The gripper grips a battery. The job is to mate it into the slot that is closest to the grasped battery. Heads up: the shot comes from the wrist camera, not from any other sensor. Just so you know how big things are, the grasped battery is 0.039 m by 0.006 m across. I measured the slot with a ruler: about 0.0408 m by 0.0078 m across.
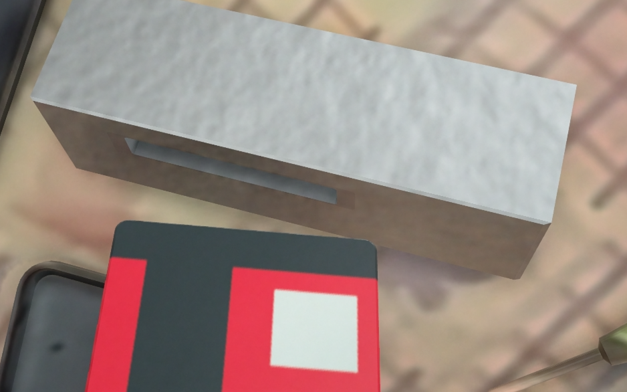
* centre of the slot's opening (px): (230, 170)
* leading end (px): (246, 239)
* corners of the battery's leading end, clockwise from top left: (117, 217), (376, 238), (370, 260), (119, 239)
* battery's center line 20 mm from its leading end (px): (236, 360)
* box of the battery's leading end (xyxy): [117, 217, 376, 260]
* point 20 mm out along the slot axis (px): (196, 271)
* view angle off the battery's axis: 57 deg
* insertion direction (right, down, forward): [0.29, -0.87, 0.39]
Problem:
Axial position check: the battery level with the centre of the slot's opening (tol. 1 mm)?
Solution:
no
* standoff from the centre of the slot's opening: 20 mm
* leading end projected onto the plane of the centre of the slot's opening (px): (282, 125)
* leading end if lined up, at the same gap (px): (197, 269)
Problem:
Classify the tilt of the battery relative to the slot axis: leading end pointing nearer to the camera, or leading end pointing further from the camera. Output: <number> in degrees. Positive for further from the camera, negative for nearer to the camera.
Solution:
18
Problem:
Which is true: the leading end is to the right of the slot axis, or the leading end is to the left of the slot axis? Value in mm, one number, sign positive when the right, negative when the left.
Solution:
6
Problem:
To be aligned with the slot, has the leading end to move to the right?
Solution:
no
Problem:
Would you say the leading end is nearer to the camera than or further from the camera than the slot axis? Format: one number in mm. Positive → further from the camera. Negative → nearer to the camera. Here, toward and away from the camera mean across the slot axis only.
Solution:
-28
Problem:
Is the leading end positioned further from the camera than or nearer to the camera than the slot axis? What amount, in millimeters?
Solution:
nearer, 28 mm
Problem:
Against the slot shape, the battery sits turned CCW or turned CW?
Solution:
CW
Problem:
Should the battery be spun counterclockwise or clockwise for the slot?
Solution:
Counterclockwise
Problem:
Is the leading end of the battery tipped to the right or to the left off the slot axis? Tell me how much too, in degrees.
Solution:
left, 10 deg
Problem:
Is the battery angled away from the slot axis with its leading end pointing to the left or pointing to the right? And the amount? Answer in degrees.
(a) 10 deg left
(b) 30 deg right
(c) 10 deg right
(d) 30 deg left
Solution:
a
